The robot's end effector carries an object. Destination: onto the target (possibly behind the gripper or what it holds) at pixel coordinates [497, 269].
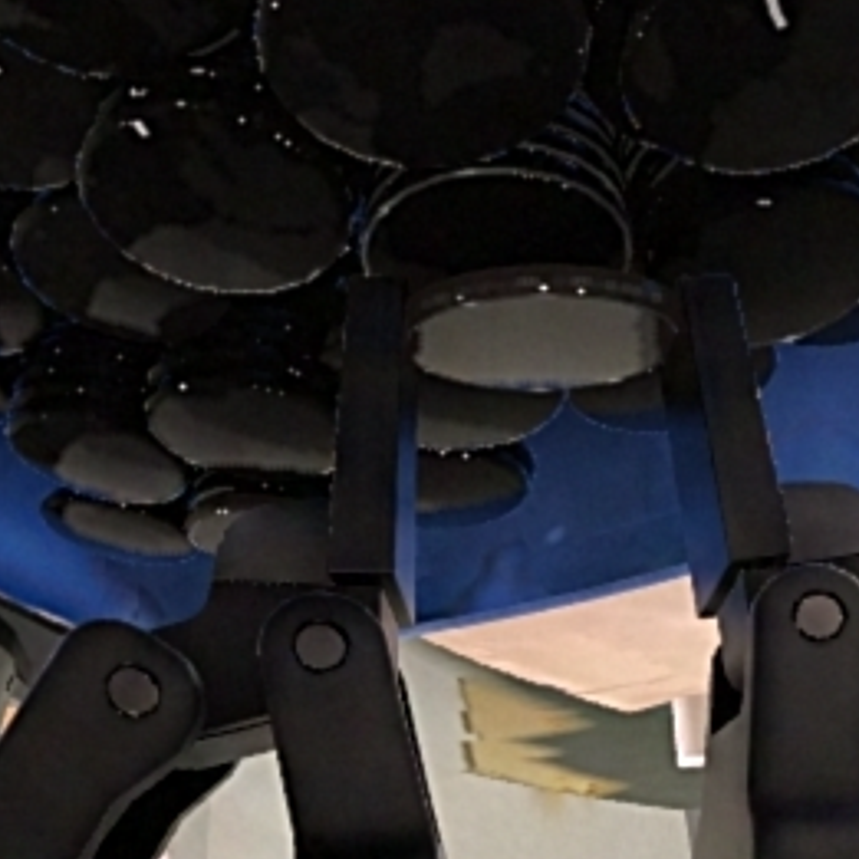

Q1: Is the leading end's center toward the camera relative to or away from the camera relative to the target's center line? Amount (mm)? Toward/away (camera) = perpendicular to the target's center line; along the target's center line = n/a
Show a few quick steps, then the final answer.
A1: Leading end at (541, 324), target at (497, 269)
Gap along the axis ≈ 9.5 mm
Pushed straight on, it lands at (537, 265)
Its miss has a component of 1.8 px toward the camera
Scale that way ≈ 4.65 px/mm
Offset = 1.8 / 4.65 = 0.4 mm
Answer: toward, 0.4 mm
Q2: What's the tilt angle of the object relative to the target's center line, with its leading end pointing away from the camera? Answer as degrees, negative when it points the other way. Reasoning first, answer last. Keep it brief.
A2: If it were straight, the object would be seen about 55° from end-on
It's seen about 68° from end-on
Its rear end leans 68 - 55 = 13° away from the camera, so its leading end points toward the camera
Answer: -13
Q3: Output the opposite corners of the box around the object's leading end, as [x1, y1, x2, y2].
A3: [395, 263, 687, 370]
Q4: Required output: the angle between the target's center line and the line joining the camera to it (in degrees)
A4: 52 deg
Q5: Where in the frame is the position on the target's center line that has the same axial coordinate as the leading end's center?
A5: (499, 327)
